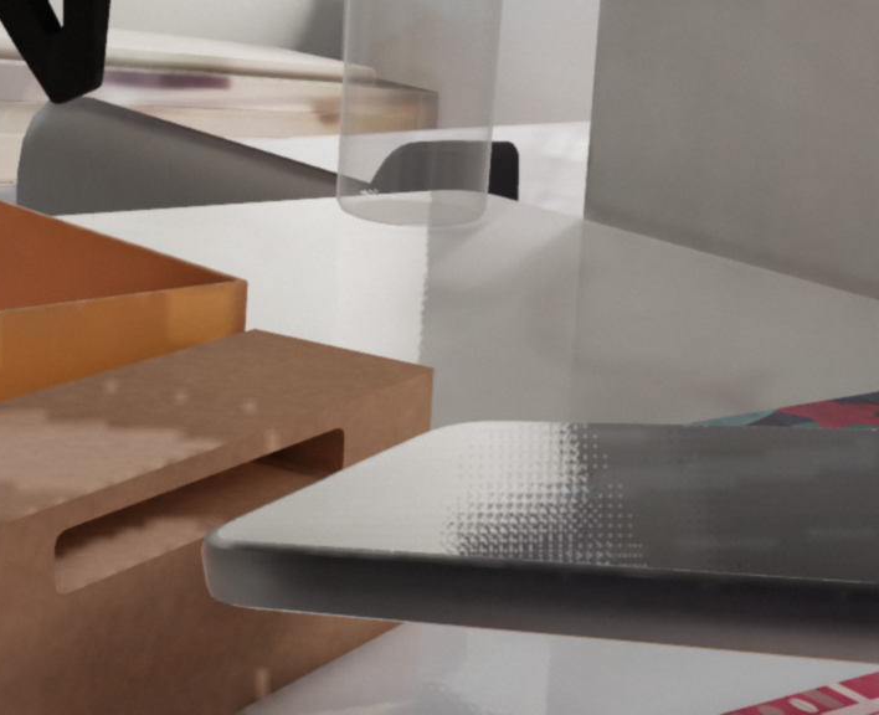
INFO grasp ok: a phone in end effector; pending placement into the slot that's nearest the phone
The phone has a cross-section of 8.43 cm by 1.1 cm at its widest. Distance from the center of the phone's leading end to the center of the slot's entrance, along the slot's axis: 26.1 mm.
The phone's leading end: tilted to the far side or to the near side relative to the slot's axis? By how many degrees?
far side, 5°
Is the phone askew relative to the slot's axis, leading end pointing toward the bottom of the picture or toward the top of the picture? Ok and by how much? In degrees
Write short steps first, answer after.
Leading end at (326, 502)
50 mm back along its center line: (570, 515)
If it were straight, that would be at (573, 569)
The difference has a component of 51.3 px toward the top of the picture
At about 6.09 px/mm, that's 51.3 / 6.09 = 8.4 mm
Its tail end leans asin(8.4 / 50) = 10° that way, so its leading end points toward the bottom of the picture
So: down, 10°
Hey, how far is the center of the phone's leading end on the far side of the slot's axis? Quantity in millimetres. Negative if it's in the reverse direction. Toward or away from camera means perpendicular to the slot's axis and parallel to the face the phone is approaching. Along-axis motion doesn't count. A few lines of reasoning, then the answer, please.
Leading end at (326, 502), slot at (212, 504)
Gap along the axis ≈ 26.1 mm
Pushed straight in, it lands at (212, 471)
Its miss has a component of 9.3 px to the near side
Scale that way ≈ 3.17 px/mm
Offset = 9.3 / 3.17 = 2.9 mm
So: -2.9
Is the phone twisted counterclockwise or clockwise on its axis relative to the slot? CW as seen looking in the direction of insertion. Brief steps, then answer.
Across its leading end, its midline runs from (323, 475) to (330, 530)
Matched to the slot, that would run from (323, 475) to (329, 530)
So it's rolled about 2° counterclockwise
So: counterclockwise
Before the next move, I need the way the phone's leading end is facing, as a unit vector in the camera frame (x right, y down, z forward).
[-0.82, 0.00, 0.57]
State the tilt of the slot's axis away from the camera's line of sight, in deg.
54°
